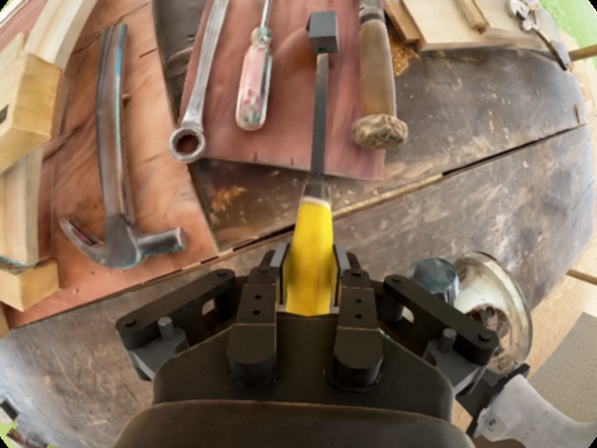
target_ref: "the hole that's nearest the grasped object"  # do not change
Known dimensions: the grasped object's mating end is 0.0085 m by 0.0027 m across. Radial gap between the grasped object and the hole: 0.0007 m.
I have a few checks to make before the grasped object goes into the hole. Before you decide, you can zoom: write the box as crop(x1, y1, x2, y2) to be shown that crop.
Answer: crop(280, 10, 380, 110)
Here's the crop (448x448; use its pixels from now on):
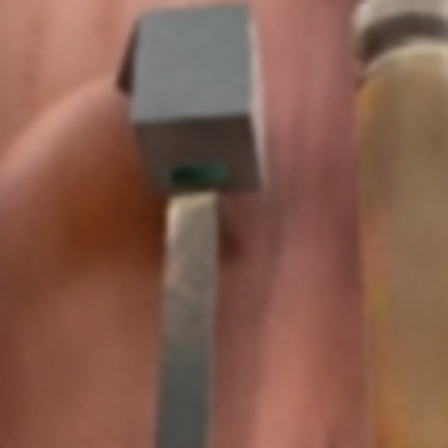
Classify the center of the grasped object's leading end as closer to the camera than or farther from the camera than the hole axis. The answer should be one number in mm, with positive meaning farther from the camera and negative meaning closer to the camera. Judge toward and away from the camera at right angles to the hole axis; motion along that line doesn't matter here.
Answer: +1.5
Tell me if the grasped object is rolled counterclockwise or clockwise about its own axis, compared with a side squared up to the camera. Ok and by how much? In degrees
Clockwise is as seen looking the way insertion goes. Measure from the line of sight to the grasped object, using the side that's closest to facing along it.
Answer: Hard to tell from this view: somewhere between 1° clockwise and 30° counterclockwise. A closer look or another angle would help.
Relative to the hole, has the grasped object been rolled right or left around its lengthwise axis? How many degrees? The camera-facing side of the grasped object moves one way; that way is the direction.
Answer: Can't tell exactly from this view: somewhere between 19° left and 12° right. A closer look or another angle would help.
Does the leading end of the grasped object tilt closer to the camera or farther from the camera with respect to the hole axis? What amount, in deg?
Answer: 1° closer
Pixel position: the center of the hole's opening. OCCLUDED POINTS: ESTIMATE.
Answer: (195, 174)
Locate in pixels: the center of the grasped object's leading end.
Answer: (193, 195)
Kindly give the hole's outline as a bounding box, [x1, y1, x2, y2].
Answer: [167, 165, 224, 184]
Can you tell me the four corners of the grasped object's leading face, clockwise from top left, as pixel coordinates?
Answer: (170, 197), (215, 190), (217, 193), (171, 200)
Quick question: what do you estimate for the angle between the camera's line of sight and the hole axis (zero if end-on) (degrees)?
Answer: 42
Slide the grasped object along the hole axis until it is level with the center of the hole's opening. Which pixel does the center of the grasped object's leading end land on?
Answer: (194, 180)
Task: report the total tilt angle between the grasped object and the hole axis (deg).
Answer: 1
